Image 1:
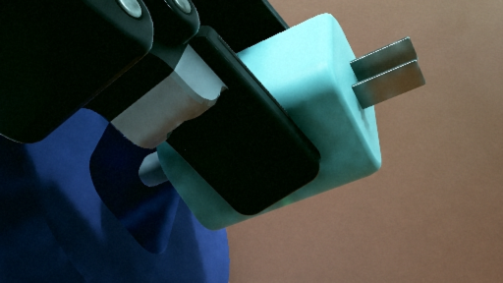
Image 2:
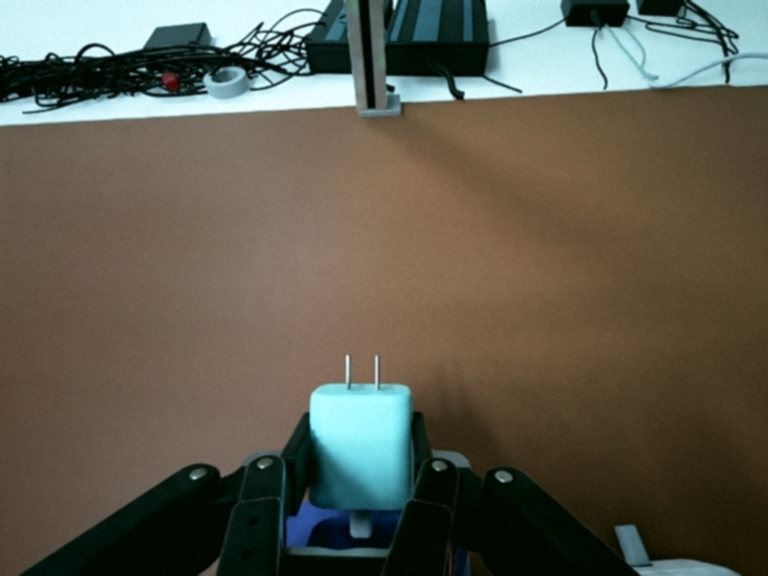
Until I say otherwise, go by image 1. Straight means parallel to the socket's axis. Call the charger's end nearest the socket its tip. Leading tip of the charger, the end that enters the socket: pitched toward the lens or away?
Away
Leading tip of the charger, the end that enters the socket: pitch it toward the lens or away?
Toward the lens
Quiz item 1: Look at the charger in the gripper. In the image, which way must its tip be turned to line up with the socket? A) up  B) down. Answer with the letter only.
B
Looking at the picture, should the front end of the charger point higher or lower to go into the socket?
lower
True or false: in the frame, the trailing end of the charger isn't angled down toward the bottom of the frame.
False
